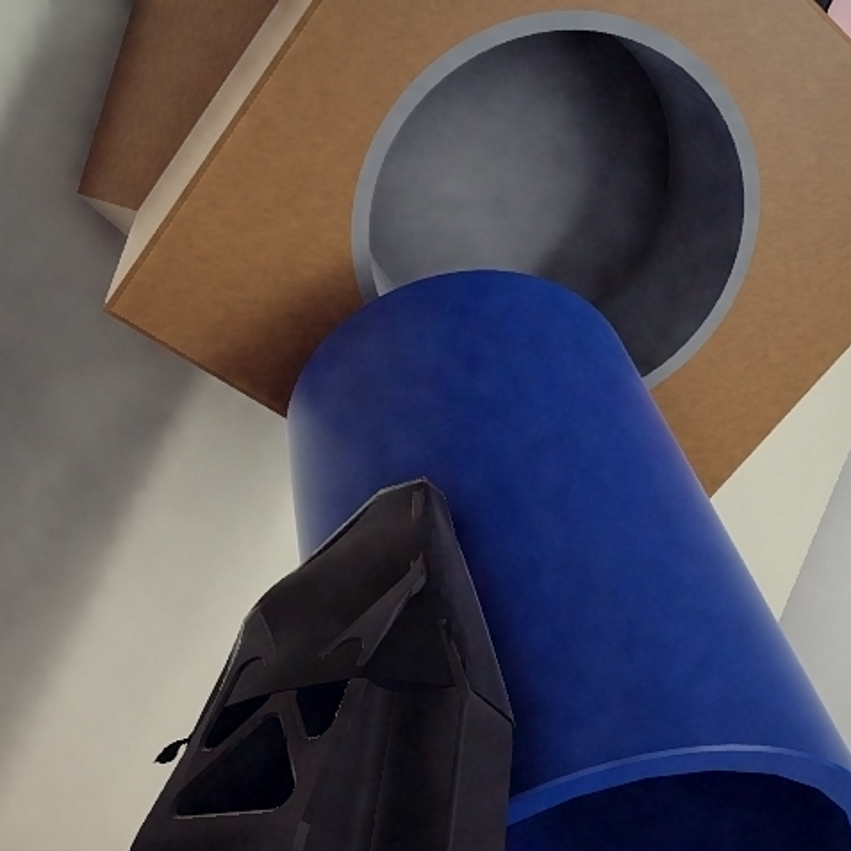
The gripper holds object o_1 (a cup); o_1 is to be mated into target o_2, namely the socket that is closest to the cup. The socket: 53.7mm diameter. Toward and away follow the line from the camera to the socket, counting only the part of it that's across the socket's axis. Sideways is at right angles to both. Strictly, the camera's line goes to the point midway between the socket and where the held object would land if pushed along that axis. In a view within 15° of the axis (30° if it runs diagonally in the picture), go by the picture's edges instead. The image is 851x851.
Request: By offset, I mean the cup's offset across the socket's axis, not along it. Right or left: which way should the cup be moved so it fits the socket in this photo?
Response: right
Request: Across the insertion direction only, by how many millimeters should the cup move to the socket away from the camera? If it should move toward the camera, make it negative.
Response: -15.2 mm
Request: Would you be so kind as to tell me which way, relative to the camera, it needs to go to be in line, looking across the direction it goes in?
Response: Toward the camera
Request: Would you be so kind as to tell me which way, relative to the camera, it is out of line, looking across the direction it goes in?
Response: Away from the camera
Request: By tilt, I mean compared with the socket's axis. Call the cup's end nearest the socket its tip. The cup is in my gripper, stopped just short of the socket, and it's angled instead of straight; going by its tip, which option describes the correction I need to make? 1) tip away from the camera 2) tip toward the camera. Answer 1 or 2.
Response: 1
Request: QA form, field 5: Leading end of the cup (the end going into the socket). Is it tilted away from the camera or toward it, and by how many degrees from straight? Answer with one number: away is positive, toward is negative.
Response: -11°
